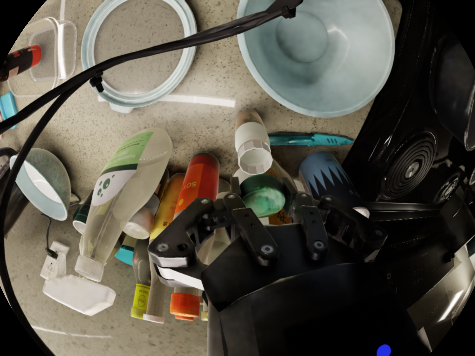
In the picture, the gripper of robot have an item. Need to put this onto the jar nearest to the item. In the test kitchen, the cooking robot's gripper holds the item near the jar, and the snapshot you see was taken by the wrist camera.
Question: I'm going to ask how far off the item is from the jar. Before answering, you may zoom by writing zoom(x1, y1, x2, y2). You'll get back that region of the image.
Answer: zoom(220, 110, 320, 210)
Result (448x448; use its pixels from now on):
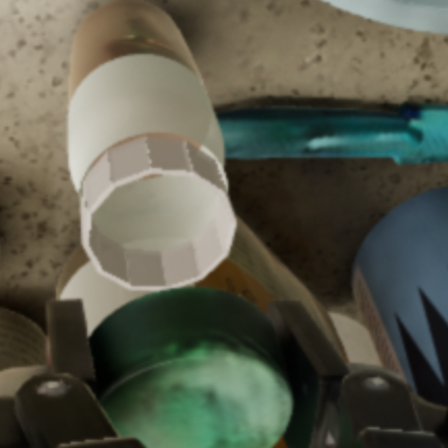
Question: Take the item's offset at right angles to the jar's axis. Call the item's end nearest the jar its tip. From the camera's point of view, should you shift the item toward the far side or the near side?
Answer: The near side
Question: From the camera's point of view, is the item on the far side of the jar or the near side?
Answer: The far side
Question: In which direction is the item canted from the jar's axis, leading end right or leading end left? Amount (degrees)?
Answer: Left, 1°
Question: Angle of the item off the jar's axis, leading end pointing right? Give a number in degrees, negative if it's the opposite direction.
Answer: -1
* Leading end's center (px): (179, 360)
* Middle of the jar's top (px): (159, 233)
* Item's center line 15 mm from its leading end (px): (189, 417)
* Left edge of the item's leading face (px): (79, 377)
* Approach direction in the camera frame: [-0.03, -0.67, 0.74]
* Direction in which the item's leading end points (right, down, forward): [-0.04, -0.68, 0.73]
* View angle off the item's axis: 48°
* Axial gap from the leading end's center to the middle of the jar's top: 34.2 mm
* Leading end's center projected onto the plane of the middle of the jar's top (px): (162, 256)
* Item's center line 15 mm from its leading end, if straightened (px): (188, 416)
